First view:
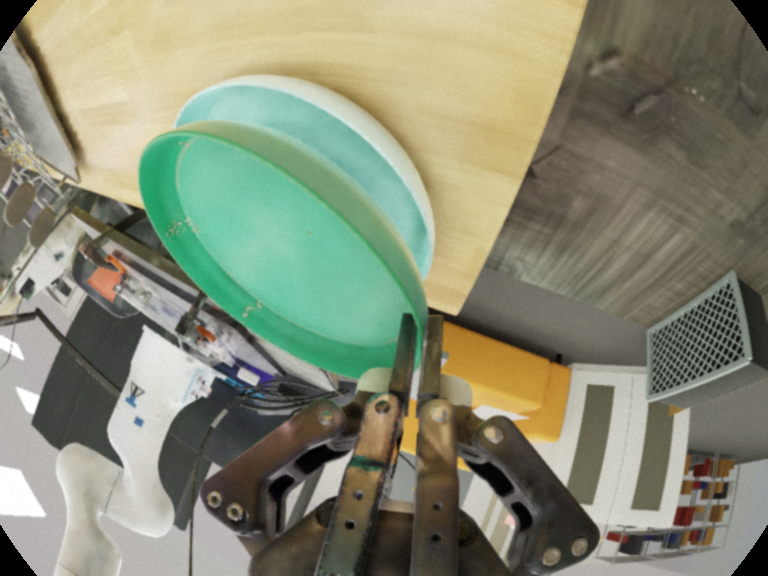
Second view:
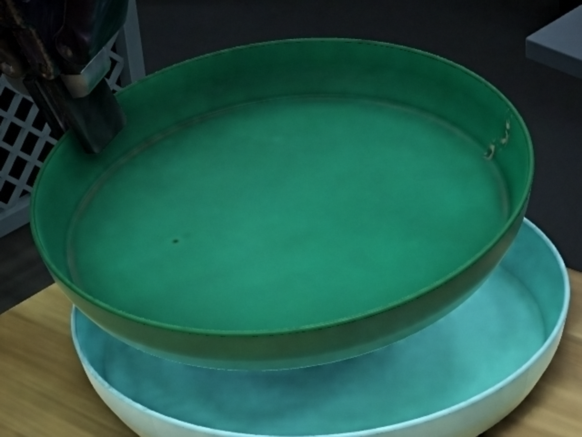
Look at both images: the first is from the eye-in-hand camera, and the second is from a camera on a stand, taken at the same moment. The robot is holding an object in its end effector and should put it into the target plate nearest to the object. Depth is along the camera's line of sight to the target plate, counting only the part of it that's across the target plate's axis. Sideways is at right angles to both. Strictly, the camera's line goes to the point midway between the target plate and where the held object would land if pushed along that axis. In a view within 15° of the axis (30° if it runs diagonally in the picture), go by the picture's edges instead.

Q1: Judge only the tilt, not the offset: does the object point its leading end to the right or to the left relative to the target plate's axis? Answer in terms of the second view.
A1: Right
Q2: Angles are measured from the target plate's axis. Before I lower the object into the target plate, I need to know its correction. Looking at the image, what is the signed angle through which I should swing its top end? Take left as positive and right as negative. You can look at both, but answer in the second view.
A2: -2°
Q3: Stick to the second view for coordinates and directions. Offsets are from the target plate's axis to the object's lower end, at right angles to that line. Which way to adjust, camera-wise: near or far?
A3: Near.
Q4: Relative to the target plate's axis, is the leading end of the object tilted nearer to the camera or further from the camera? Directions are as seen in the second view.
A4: Further
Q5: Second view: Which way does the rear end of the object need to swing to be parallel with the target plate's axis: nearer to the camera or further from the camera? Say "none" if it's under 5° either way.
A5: Further
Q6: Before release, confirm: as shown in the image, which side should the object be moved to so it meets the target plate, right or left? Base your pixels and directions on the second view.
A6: Right
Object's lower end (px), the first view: (281, 258)
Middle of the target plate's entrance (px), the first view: (283, 220)
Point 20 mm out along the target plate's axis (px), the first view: (266, 245)
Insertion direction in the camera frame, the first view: [0.36, -0.82, 0.45]
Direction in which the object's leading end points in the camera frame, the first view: [0.40, -0.75, 0.53]
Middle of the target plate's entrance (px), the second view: (318, 290)
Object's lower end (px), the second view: (287, 222)
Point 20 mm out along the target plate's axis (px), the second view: (314, 243)
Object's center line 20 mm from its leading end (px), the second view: (280, 178)
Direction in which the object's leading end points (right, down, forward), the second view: [0.12, 0.80, 0.58]
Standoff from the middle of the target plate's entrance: 24 mm
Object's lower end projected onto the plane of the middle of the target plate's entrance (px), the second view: (292, 279)
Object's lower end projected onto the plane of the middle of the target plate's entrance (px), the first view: (302, 226)
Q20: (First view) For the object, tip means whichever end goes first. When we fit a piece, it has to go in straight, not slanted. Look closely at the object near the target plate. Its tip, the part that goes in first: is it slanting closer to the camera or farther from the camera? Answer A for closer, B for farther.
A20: B
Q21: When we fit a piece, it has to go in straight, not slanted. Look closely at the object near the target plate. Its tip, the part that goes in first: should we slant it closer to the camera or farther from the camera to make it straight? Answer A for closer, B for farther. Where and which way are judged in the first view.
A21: A
